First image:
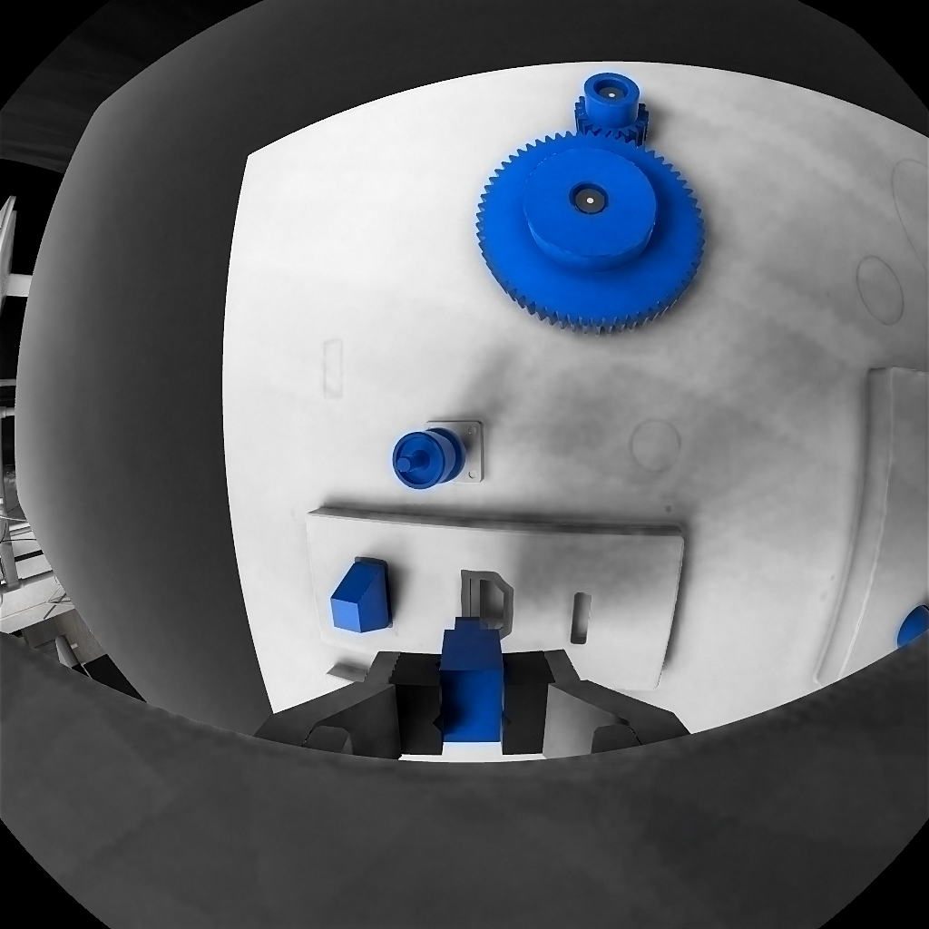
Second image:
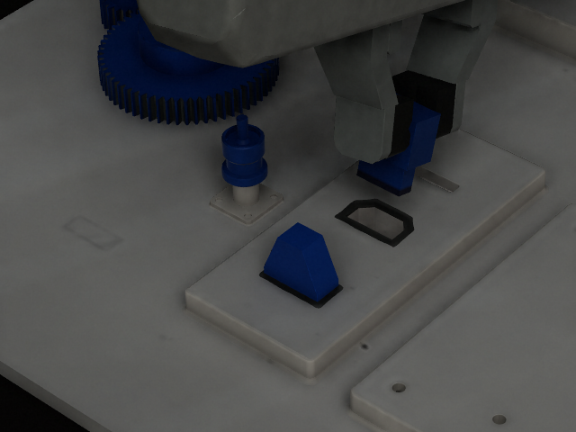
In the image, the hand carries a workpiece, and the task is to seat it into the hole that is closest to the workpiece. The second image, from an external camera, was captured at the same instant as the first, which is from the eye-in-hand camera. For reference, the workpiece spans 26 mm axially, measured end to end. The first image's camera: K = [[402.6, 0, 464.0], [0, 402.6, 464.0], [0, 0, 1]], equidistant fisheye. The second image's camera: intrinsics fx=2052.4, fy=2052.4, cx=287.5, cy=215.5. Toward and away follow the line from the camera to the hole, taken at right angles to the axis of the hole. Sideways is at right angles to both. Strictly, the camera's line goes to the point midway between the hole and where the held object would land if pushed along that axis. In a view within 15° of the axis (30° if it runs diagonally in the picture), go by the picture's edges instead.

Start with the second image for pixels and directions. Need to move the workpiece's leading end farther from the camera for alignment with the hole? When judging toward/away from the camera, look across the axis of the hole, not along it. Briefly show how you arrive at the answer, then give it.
The second image: leading end at (385, 182), hole at (379, 219)
The first image: leading end at (471, 643), hole at (486, 609)
Let g be the gap along the axis, d the offset away from the second image's camera, and s the offset to the right in the second image
s ≈ 1.9 mm
In the second image it looks 11.3 mm out along the axis: 0.78 g + 0.63 d = 11.3
In the first image it looks 9.9 mm out along the axis: 0.51 g - 0.77 d + 0.38 s = 9.9
Solving: g = 15.7 mm, d = -1.5 mm
=> Yes
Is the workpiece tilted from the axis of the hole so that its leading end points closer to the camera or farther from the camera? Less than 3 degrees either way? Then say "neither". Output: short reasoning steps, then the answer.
Leading end at (385, 182)
10 mm back along its center line: (391, 153)
If it were straight, that would be at (385, 156)
The difference has a component of 4.3 px farther from the camera
At about 2.01 px/mm, that's 4.3 / 2.01 = 2.1 mm
Its tail end leans asin(2.1 / 10) = 12° that way, so its leading end points closer to the camera
=> Closer
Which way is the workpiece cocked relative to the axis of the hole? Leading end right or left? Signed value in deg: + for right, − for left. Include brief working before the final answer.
Leading end at (385, 182)
10 mm back along its center line: (391, 153)
If it were straight, that would be at (385, 156)
The difference has a component of 6.0 px right
At about 3.33 px/mm, that's 6.0 / 3.33 = 1.8 mm
Its tail end leans asin(1.8 / 10) = 10° that way, so its leading end points left
=> -10
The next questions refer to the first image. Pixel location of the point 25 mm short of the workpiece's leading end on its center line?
(471, 706)
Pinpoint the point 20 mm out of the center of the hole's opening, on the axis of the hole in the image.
(466, 644)
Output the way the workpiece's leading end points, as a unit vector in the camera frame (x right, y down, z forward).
[0.02, -0.13, 0.99]
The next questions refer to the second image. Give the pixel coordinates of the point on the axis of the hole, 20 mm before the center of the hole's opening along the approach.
(379, 168)
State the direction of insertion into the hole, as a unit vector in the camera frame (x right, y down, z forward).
[0.03, 0.78, 0.63]
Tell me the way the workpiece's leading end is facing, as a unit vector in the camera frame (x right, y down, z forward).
[-0.16, 0.88, 0.45]
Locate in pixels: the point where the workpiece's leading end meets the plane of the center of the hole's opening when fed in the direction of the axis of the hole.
(385, 222)
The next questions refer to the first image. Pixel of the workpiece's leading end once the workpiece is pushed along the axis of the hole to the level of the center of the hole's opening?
(486, 616)
